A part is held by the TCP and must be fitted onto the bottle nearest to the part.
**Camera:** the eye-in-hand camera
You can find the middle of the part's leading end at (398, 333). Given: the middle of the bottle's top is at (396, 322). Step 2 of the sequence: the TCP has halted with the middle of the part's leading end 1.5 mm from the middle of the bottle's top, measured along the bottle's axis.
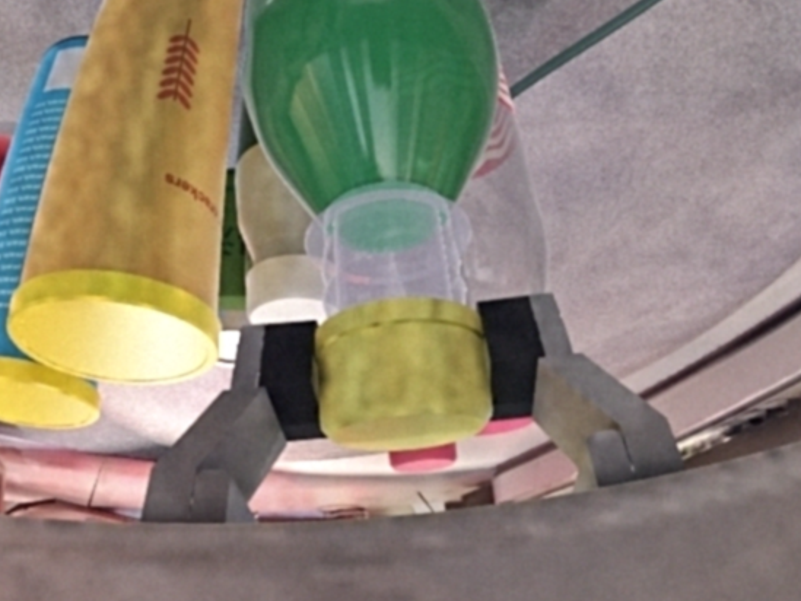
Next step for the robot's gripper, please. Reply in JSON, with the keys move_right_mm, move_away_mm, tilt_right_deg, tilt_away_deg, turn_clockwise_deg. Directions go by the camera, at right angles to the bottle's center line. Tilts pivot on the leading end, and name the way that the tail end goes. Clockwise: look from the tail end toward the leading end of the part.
{"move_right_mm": -0.2, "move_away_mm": -1.5, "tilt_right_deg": 0, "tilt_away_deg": -1, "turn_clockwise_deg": 0}
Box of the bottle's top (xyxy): [327, 291, 464, 349]
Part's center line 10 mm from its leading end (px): (403, 384)
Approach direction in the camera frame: [-0.07, -0.84, 0.53]
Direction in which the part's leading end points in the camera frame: [-0.07, -0.85, 0.52]
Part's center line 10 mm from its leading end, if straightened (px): (403, 383)
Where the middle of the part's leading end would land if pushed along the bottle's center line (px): (398, 326)
